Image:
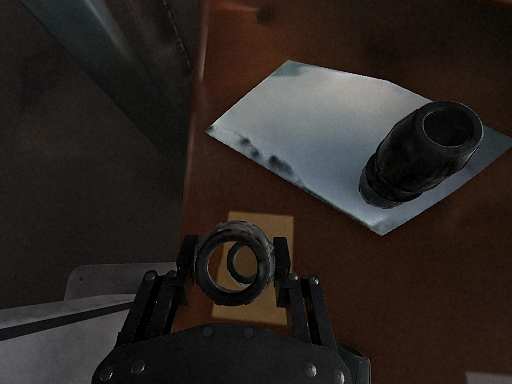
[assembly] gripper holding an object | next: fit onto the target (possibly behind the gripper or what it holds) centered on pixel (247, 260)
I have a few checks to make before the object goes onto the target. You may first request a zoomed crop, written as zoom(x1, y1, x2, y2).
zoom(160, 220, 290, 350)
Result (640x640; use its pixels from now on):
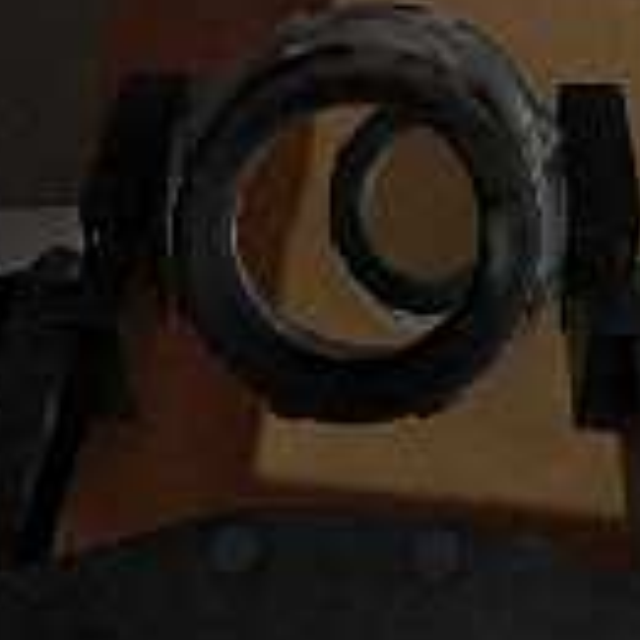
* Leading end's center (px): (379, 184)
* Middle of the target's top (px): (430, 200)
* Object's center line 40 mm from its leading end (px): (360, 224)
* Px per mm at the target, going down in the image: 6.5
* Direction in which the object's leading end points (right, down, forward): [-0.03, 0.16, 0.99]
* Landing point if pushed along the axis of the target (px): (430, 195)
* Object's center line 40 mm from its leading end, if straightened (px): (295, 165)
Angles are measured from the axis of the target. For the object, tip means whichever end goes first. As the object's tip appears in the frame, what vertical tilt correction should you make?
Tip tilted down
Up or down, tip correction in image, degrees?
Down 8°
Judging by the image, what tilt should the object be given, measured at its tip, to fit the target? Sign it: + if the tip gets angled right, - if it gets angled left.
9°
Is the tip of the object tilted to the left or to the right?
The tip is tilted to the left.
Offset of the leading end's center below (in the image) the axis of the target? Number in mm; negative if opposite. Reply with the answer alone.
-0.8
